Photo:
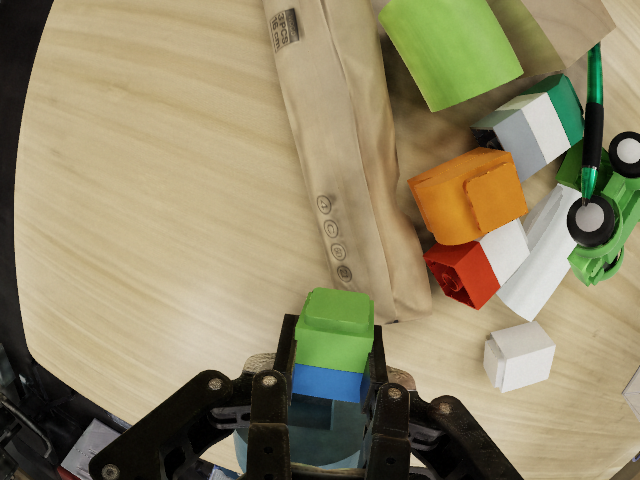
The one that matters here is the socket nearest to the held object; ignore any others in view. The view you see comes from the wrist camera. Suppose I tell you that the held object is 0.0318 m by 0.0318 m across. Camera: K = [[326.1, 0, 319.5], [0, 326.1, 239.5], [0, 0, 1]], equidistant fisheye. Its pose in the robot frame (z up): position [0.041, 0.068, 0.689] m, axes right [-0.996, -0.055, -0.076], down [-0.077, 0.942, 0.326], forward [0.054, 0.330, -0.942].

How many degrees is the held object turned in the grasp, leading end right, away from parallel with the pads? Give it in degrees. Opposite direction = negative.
2

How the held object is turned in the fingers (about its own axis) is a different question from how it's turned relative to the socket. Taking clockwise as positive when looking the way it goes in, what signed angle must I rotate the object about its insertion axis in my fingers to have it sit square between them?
-5°

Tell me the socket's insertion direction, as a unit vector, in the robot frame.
[0.04, 1.00, 0.00]

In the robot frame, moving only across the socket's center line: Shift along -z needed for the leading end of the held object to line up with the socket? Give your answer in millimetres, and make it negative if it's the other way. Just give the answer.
-0.6

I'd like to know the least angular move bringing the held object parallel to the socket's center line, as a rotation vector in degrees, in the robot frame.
[0, 0, -1]

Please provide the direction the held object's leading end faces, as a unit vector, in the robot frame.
[0.03, 1.00, 0.00]
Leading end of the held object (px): (329,376)
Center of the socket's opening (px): (304,404)
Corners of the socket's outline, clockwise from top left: (279,380), (335,387), (333,430), (269,422)
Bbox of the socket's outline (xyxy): [269, 380, 335, 430]
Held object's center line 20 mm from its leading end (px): (333,345)
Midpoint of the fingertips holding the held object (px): (332,334)
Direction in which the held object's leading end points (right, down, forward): [-0.08, 0.94, 0.33]
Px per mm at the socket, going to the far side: 1.3
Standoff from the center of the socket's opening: 23.2 mm
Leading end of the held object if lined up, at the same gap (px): (307,374)
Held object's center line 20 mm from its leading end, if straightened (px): (334,345)
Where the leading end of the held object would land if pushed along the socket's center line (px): (324,406)
